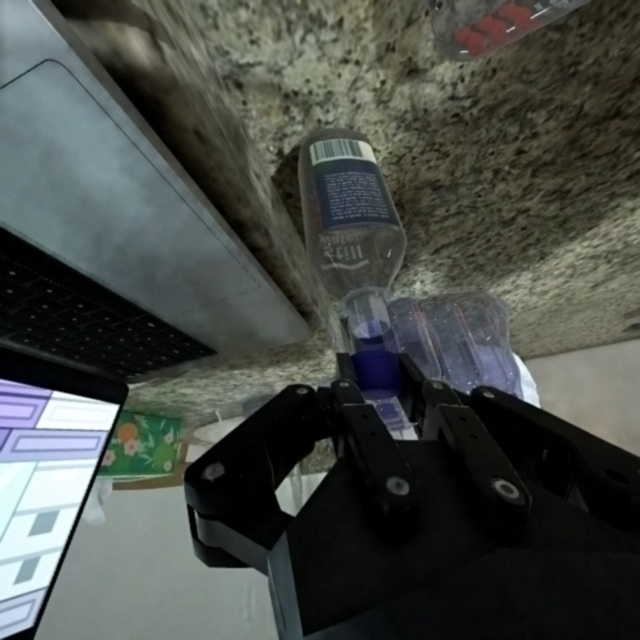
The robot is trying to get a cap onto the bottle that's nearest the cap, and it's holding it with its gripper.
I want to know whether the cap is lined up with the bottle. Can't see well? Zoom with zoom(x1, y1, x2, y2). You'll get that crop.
zoom(310, 300, 420, 410)
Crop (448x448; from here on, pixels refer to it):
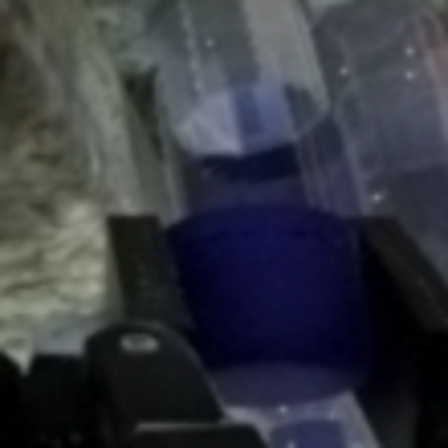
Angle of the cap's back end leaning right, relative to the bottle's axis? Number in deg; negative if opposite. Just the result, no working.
-6.4
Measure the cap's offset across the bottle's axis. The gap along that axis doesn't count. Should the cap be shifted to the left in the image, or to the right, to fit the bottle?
It should be shifted to the right.
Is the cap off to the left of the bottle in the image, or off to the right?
It's off to the left.
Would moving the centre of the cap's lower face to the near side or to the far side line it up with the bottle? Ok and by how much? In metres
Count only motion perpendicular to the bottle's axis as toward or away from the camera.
0.0050 m to the near side
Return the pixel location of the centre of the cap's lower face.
[252, 244]
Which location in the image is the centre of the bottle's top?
[250, 119]
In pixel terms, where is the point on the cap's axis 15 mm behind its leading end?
[262, 346]
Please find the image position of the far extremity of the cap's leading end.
[261, 278]
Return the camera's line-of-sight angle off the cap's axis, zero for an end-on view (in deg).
68.3
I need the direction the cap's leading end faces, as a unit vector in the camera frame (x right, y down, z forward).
[0.00, -0.86, 0.50]
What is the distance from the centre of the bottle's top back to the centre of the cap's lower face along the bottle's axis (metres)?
0.0170
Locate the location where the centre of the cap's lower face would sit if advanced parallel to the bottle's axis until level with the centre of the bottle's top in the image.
[229, 139]
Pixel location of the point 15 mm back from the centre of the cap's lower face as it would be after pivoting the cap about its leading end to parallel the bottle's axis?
[275, 345]
